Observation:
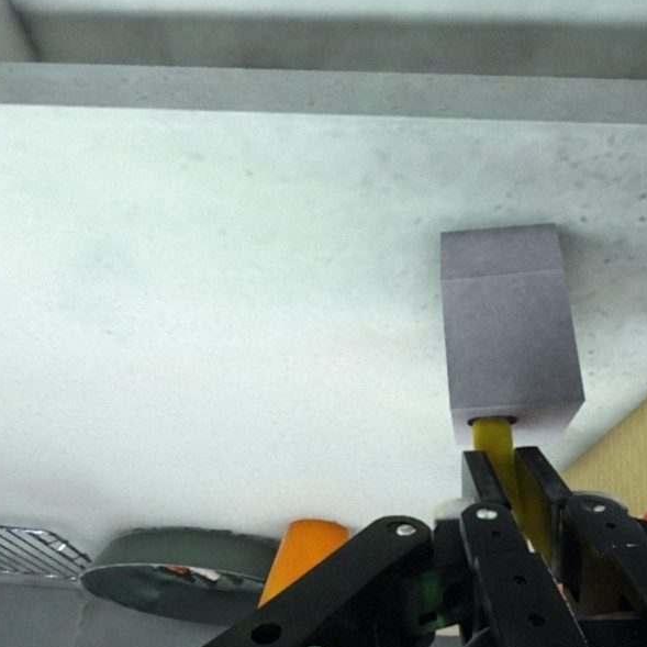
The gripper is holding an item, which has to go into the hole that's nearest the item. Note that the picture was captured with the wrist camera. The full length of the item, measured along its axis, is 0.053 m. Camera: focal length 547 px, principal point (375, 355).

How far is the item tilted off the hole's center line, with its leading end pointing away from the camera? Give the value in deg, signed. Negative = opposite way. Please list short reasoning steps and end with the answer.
If it were straight, the item would be seen about 77° from end-on
It's seen about 69° from end-on
Its tail end leans 77 - 69 = 8° nearer to the camera, so its leading end points further from the camera
Answer: +8

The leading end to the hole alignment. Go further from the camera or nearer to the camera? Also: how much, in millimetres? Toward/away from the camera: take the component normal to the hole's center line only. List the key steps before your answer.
Leading end at (491, 421), hole at (492, 421)
Gap along the axis ≈ 0.4 mm
Pushed straight in, it lands at (490, 420)
Its miss has a component of 1.5 px nearer to the camera
Scale that way ≈ 0.71 px/mm
Offset = 1.5 / 0.71 = 2.1 mm
Answer: 2.1 mm further

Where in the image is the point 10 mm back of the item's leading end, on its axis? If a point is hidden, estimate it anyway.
(493, 451)

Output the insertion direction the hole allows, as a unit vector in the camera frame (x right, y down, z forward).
[-0.02, -0.93, 0.35]

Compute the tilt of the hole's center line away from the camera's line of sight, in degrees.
77

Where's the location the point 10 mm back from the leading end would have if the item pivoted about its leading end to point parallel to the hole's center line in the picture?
(494, 452)
